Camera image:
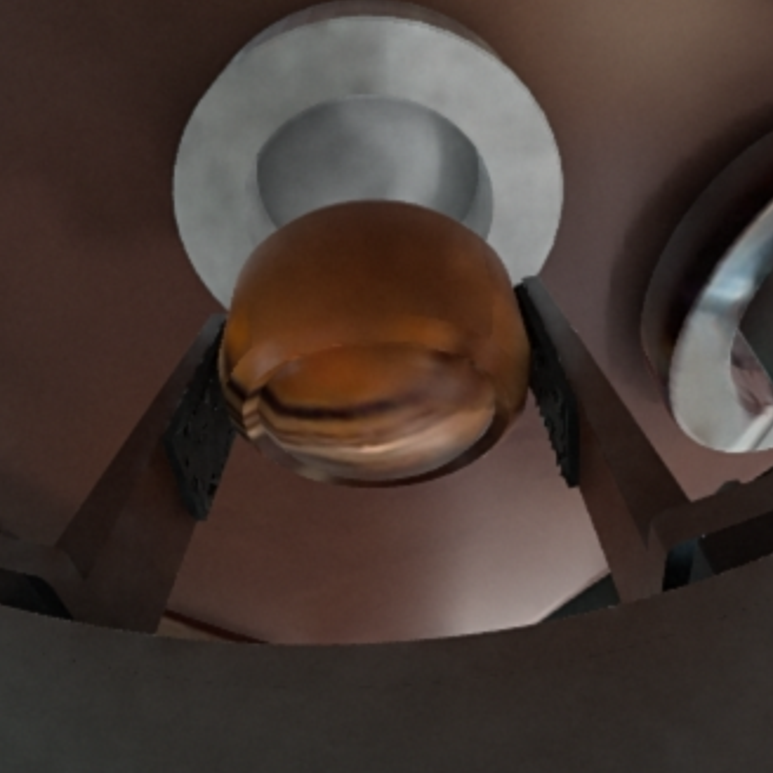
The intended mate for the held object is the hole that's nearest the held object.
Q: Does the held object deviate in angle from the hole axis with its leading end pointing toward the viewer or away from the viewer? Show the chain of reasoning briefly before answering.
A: If it were straight, the held object would be seen about 36° from end-on
It's seen about 44° from end-on
Its tail end leans 44 - 36 = 8° away from the viewer, so its leading end points toward the viewer
=> Toward
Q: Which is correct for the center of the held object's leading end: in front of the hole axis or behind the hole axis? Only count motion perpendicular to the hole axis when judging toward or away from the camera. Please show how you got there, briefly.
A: Leading end at (373, 299), hole at (368, 214)
Gap along the axis ≈ 31.7 mm
Pushed straight in, it lands at (371, 237)
Its miss has a component of 23.0 px away from the viewer
Scale that way ≈ 2.99 px/mm
Offset = 23.0 / 2.99 = 7.7 mm
=> Behind
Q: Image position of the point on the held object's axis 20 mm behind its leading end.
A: (375, 359)
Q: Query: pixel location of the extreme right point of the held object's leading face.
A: (500, 294)
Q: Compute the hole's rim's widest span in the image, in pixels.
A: 250 px
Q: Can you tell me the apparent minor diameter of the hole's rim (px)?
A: 219 px
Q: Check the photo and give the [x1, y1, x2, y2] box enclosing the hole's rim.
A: [243, 94, 493, 314]
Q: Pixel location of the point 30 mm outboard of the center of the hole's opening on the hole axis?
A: (370, 271)
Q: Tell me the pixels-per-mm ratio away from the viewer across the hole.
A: 3.1
